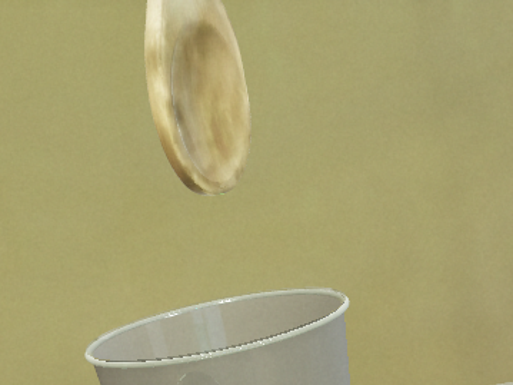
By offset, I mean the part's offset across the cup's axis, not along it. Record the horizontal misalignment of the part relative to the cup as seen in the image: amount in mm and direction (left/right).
10.1 mm right
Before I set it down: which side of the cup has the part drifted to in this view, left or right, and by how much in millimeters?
Right, 10.1 millimeters
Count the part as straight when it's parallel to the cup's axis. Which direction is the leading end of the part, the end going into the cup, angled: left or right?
left
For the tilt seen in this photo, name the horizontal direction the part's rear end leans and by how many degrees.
Right, 3.4°
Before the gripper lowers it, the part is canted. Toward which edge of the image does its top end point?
Right
